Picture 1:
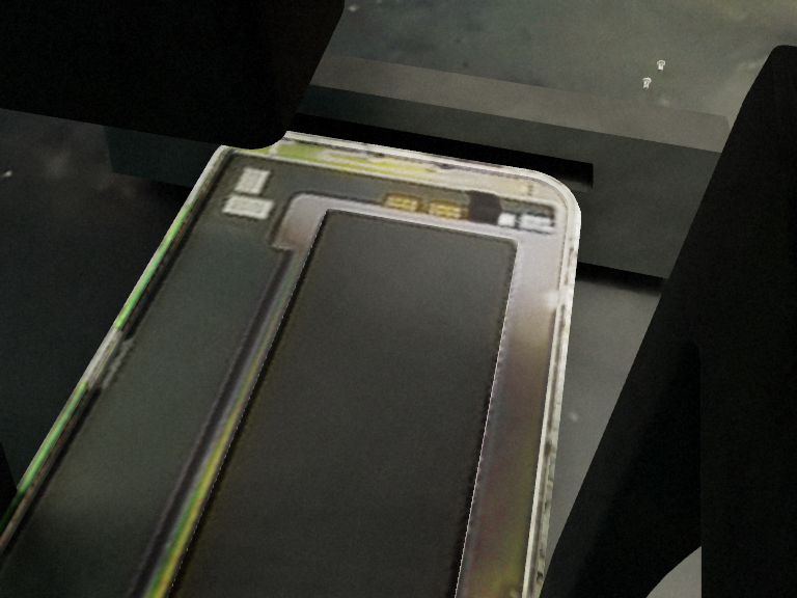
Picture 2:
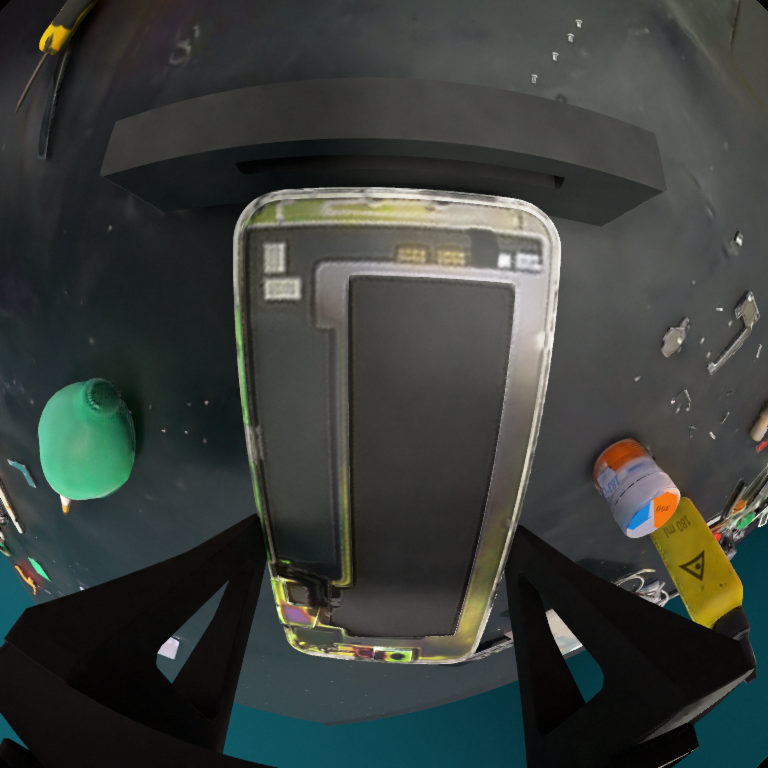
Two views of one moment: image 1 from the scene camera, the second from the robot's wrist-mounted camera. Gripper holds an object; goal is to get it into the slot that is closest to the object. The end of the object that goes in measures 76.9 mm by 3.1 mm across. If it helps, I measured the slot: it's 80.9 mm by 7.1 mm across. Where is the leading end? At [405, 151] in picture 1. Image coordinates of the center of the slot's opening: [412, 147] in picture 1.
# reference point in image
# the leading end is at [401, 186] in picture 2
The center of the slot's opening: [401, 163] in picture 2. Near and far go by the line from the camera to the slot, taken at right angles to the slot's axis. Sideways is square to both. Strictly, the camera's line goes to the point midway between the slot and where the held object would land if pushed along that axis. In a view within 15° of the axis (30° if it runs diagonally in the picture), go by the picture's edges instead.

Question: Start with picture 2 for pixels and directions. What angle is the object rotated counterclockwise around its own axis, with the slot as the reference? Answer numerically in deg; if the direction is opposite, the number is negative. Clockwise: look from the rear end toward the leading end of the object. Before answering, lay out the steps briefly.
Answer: Across its leading end, its midline runs from [268, 188] to [534, 201]
Matched to the slot, that would run from [267, 188] to [533, 201]
So it's rolled about 1° counterclockwise
Final answer: 1
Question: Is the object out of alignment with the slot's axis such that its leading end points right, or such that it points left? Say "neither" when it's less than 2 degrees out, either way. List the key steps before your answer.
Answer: Leading end at [401, 186]
50 mm back along its center line: [390, 402]
If it were straight, that would be at [391, 414]
The difference has a component of 1.0 px left
At about 4.46 px/mm, that's 1.0 / 4.46 = 0.2 mm
Its rear end leans asin(0.2 / 50) = 0° that way
Final answer: neither
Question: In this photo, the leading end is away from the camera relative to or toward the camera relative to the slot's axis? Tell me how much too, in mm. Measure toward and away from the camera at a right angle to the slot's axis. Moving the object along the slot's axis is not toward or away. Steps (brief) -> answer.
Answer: Picture 2: leading end at [401, 186], slot at [401, 163]
Picture 1: leading end at [405, 151], slot at [412, 147]
Let g be the gap along the axis, d the offset away from picture 2's camera, and s the offset to the right in picture 2
s ≈ 0.1 mm
In picture 2 it looks 5.4 mm out along the axis: 0.87 g + 0.49 d = 5.4
In picture 1 it looks 1.4 mm out along the axis: 0.49 g + 0.82 d - 0.29 s = 1.4
Solving: g = 7.9 mm, d = -3.0 mm
Final answer: Toward, 3.0 mm
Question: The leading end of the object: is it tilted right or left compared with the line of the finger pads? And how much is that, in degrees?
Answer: Right, 1 degree
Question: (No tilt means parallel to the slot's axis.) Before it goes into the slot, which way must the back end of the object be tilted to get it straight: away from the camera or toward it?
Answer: The back end must be tilted 13° toward the camera.
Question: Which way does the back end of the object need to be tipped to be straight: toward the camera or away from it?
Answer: The back end needs to be tipped toward the camera.
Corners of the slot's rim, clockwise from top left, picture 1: [242, 103], [598, 164], [590, 193], [244, 131]
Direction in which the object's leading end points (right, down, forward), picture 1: [0.24, -0.76, 0.60]
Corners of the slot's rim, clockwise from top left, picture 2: [233, 162], [569, 178], [558, 189], [244, 174]
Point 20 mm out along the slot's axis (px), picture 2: [398, 240]
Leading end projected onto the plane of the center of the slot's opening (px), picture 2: [402, 157]
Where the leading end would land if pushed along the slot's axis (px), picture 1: [413, 135]
